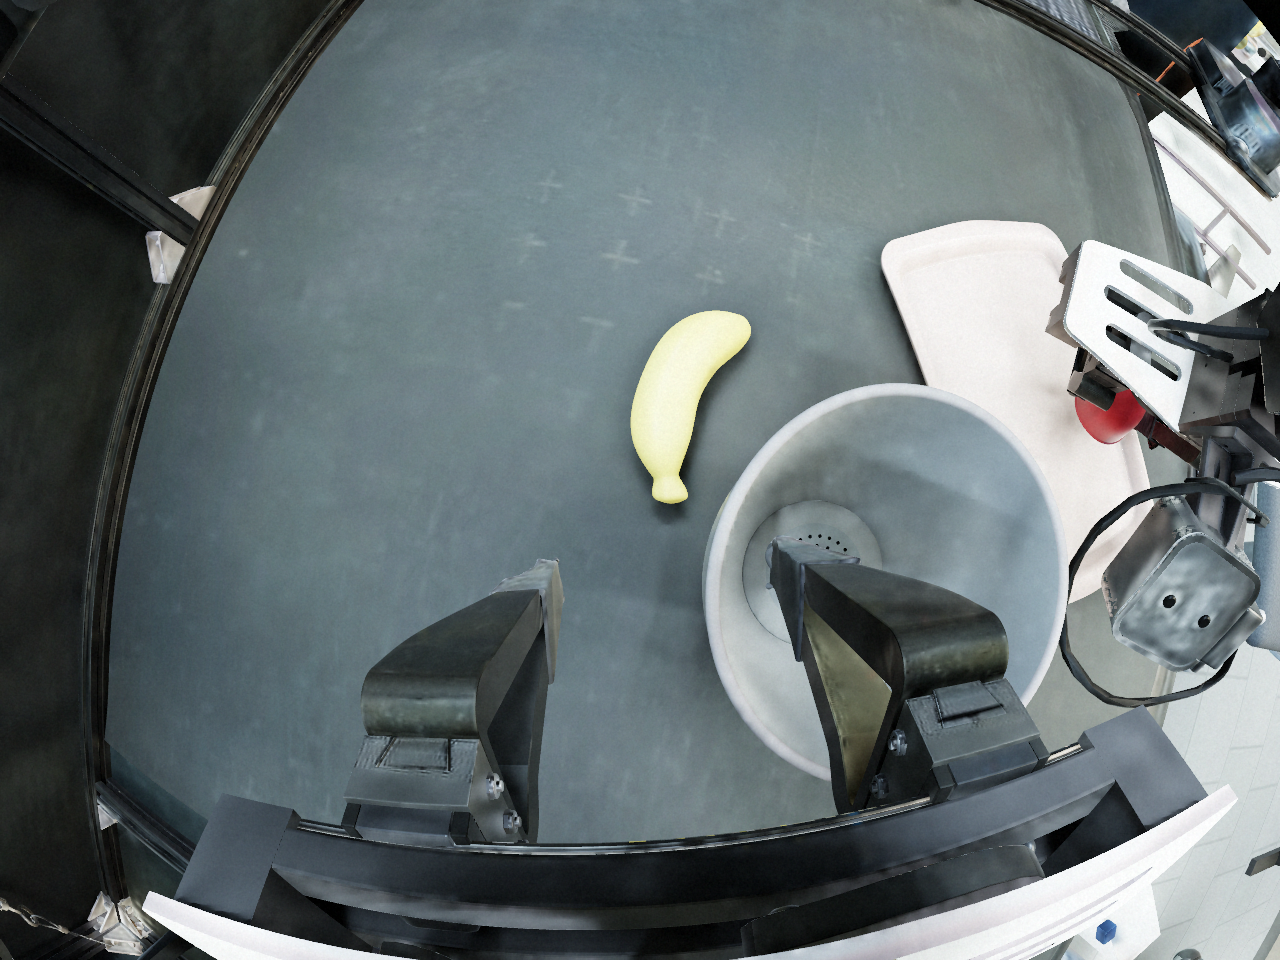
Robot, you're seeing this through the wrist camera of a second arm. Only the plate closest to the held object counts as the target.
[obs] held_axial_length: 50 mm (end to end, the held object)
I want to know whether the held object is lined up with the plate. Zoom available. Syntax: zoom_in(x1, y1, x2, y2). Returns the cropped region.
zoom_in(560, 170, 1280, 890)
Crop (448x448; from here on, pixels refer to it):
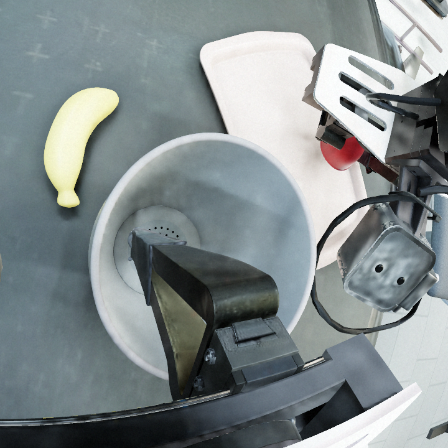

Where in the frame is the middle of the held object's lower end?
(336, 148)

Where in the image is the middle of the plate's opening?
(302, 141)

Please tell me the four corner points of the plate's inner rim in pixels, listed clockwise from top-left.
(201, 50), (307, 37), (371, 223), (275, 277)

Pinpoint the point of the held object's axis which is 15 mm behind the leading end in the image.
(344, 142)

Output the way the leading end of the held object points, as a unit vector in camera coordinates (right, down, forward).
[0.25, 0.23, 0.94]

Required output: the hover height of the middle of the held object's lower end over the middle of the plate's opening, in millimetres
12

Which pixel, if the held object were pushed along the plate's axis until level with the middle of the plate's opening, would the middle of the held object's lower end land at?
(328, 151)

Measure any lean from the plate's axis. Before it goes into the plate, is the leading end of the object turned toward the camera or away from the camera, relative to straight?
away

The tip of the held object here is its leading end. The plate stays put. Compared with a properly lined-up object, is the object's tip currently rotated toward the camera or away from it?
The tip is rotated 11° away from the camera.

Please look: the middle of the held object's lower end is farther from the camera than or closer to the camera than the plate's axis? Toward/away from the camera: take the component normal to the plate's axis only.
Farther

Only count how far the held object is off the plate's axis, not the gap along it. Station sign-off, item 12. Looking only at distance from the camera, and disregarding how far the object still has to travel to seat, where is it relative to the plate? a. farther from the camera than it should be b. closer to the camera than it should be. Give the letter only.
a

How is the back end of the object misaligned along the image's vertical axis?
Tilted up

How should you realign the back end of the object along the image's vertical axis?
Tilt it down
